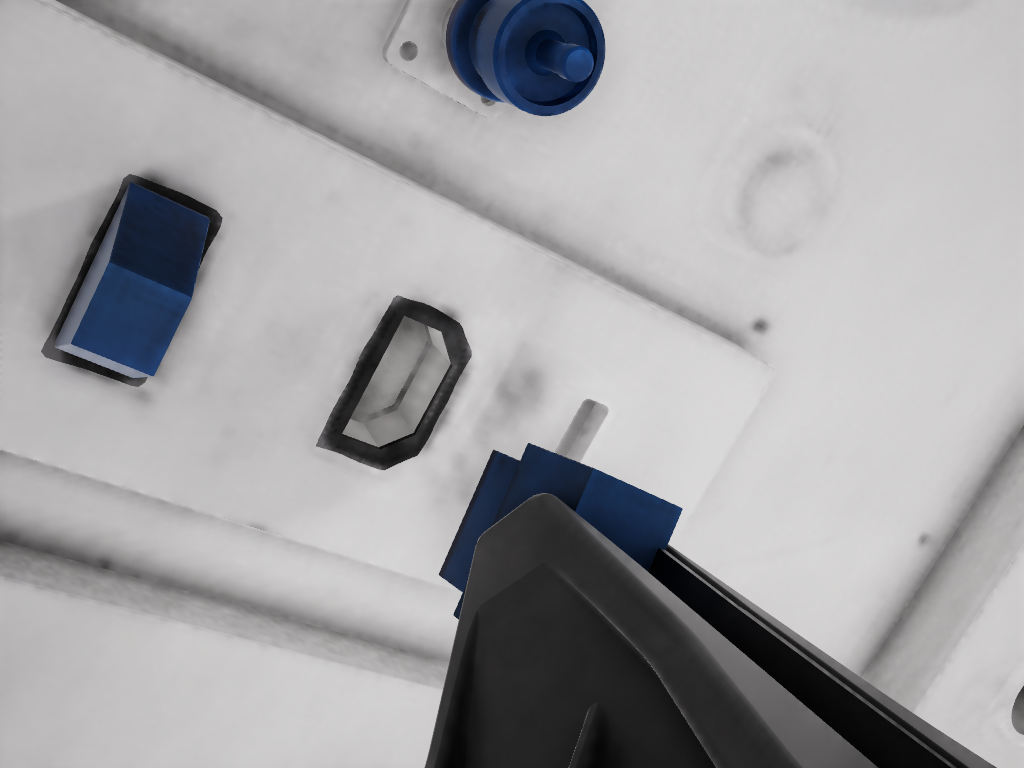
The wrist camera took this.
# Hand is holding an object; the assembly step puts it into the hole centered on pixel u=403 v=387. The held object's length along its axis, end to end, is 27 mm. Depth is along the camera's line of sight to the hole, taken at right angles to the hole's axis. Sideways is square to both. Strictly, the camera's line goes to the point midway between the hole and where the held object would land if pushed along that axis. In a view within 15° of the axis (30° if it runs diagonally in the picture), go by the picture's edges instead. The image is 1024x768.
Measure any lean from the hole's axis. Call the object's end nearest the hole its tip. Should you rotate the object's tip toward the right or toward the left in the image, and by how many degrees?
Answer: Toward the right, 11.1°
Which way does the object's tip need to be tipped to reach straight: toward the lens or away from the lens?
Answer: Toward the lens, by 10.1°.
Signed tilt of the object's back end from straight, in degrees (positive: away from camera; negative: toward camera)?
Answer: -10.1°
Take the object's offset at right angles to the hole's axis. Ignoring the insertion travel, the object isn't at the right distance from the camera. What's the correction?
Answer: Bring it closer to the camera.
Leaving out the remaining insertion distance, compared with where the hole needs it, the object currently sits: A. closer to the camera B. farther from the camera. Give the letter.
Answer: B
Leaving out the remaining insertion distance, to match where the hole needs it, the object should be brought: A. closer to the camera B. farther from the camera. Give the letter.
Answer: A
